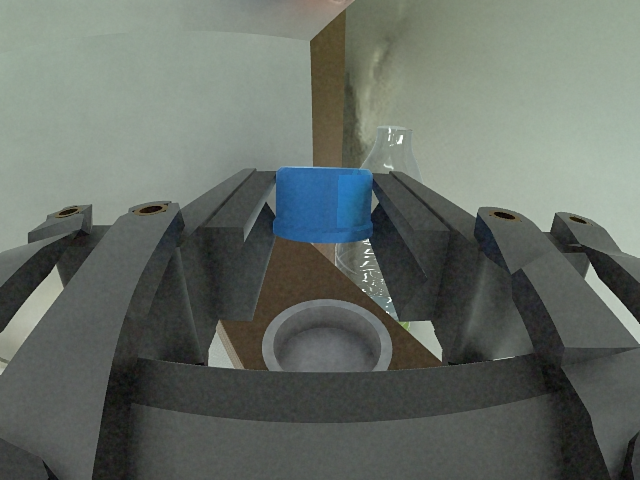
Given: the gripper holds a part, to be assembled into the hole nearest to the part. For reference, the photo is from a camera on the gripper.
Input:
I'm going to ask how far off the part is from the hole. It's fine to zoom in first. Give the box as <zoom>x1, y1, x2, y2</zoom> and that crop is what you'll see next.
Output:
<zoom>120, 120, 440, 440</zoom>
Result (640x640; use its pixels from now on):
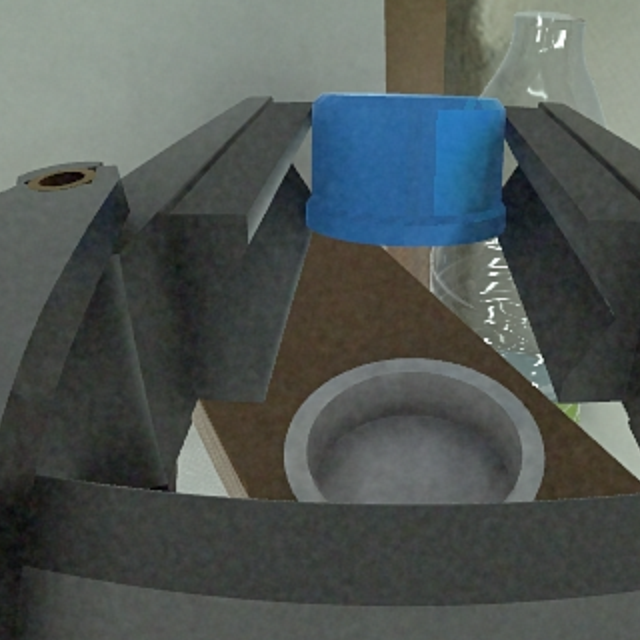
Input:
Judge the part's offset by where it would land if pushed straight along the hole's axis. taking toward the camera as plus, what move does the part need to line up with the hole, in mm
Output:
+20 mm
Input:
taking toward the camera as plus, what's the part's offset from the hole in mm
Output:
-20 mm
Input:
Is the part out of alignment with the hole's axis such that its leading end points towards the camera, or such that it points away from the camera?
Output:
towards
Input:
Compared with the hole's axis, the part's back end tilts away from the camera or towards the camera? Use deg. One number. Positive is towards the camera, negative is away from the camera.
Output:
-18
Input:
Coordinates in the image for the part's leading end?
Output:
(405, 222)
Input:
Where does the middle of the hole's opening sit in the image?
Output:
(414, 445)
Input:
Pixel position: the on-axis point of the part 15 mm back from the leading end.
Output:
(408, 131)
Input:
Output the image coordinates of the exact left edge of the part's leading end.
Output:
(307, 219)
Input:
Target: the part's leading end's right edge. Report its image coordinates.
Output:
(504, 225)
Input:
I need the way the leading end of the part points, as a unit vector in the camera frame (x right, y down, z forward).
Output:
[-0.03, 0.97, 0.24]
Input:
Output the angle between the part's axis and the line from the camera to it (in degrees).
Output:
78
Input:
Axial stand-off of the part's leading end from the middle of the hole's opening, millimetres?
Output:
33 mm
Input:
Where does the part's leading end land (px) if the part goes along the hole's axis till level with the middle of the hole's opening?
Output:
(402, 367)
